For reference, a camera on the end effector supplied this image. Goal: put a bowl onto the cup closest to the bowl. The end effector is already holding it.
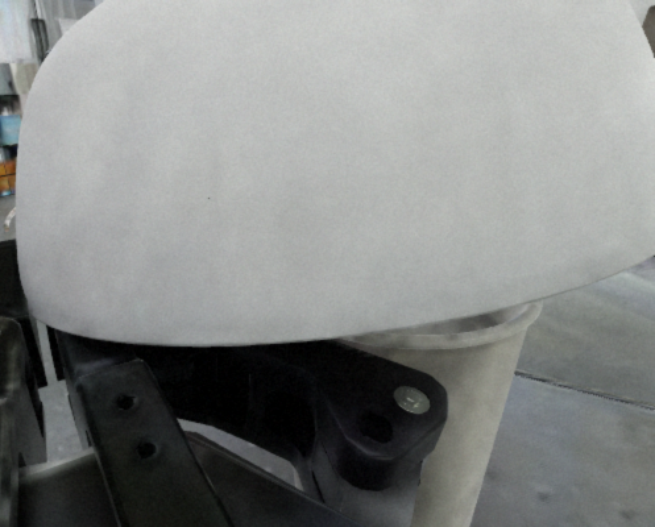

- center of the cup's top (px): (391, 274)
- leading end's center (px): (309, 225)
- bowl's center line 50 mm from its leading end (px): (286, 59)
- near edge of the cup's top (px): (403, 339)
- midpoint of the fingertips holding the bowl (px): (32, 267)
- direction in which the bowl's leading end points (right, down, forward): [0.18, 0.95, 0.25]
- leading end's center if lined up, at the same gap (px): (395, 210)
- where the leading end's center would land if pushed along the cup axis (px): (309, 292)
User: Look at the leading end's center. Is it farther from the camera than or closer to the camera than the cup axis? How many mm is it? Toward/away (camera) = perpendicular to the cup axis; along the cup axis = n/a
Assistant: closer, 18.1 mm
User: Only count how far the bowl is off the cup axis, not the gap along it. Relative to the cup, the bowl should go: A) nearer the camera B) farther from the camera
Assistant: B
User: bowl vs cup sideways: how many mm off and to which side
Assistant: 27.3 mm, left
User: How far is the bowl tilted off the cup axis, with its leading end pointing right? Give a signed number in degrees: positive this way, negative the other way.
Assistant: 7.5
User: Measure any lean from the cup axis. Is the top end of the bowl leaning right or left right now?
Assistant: Left
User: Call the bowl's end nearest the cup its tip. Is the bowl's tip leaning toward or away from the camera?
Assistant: It's leaning toward the camera.
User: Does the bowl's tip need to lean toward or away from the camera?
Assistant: It needs to lean away from the camera.
